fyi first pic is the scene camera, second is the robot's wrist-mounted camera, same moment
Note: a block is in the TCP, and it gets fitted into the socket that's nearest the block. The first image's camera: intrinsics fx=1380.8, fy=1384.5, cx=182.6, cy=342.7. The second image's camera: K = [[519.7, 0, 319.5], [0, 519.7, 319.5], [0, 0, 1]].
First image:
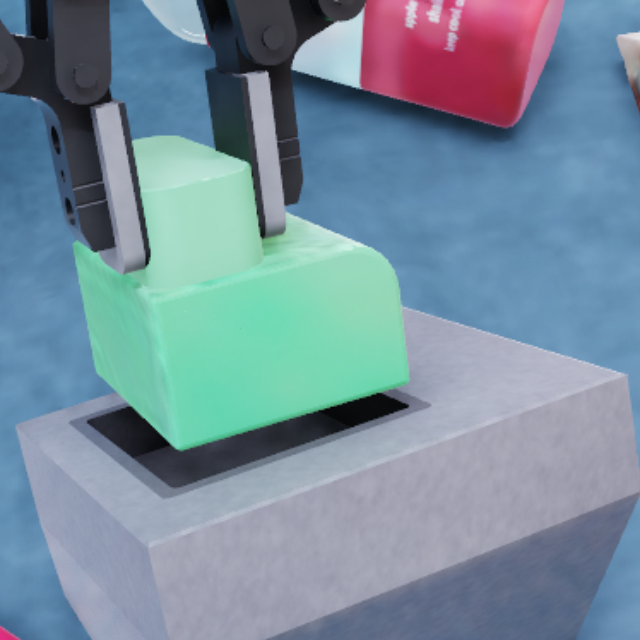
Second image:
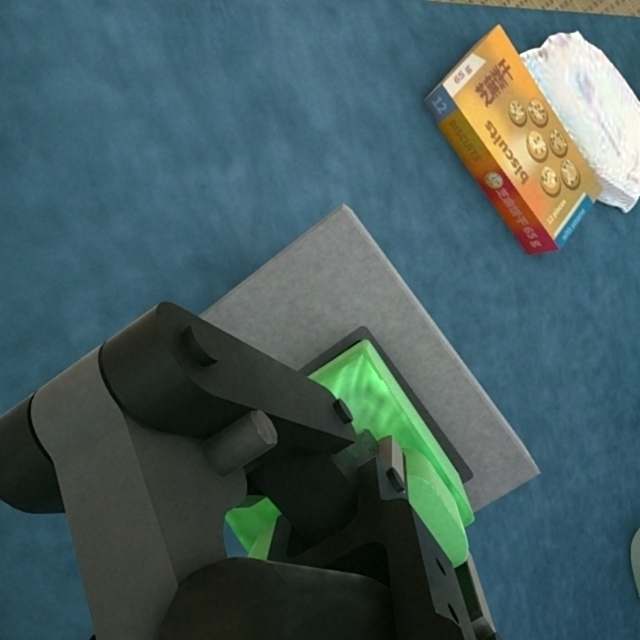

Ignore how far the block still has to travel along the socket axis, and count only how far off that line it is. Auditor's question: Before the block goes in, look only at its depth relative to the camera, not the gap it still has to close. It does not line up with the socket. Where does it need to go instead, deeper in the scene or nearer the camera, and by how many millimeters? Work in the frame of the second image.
Deeper in the scene, 4.2 mm
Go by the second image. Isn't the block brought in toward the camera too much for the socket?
Yes
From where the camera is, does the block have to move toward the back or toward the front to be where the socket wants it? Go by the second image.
back
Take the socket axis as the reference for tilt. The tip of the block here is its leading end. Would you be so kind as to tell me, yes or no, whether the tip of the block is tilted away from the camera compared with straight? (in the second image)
Yes
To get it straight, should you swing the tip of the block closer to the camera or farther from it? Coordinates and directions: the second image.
closer
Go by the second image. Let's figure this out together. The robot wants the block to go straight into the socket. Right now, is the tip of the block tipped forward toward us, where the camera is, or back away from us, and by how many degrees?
Back away from us, 4 degrees.
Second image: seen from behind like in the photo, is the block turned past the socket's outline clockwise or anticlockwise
clockwise
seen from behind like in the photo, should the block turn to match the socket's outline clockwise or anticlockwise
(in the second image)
anticlockwise
